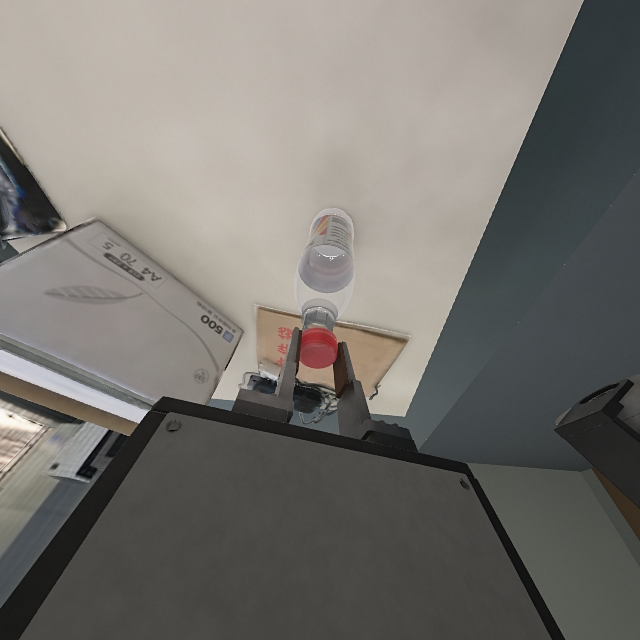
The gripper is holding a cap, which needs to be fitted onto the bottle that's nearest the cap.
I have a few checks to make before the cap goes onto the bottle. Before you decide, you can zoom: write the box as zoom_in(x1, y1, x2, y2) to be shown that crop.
zoom_in(280, 290, 380, 390)
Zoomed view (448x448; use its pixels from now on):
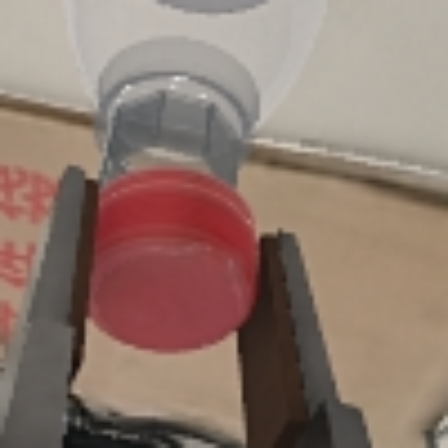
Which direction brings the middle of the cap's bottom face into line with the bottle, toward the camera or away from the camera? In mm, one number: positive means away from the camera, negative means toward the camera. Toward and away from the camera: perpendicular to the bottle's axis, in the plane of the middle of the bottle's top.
-3.9
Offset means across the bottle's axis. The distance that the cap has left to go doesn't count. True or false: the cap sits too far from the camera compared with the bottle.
True
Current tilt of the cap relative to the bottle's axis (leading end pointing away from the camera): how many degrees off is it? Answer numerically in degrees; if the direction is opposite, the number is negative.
5
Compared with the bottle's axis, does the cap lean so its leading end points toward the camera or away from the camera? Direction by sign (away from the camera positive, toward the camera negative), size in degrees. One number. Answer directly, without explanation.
5
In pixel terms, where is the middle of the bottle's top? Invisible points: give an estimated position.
x=164, y=192
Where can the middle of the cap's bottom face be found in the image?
x=170, y=228
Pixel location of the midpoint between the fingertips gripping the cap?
x=168, y=237
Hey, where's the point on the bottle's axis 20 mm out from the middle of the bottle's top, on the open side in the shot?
x=151, y=277
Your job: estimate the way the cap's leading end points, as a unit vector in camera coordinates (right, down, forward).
[0.05, -0.63, 0.77]
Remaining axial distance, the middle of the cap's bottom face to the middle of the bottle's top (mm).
5.3 mm
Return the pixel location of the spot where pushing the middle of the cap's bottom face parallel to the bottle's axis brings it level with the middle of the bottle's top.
x=173, y=207
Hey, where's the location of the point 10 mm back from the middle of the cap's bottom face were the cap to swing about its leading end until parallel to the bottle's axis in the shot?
x=165, y=271
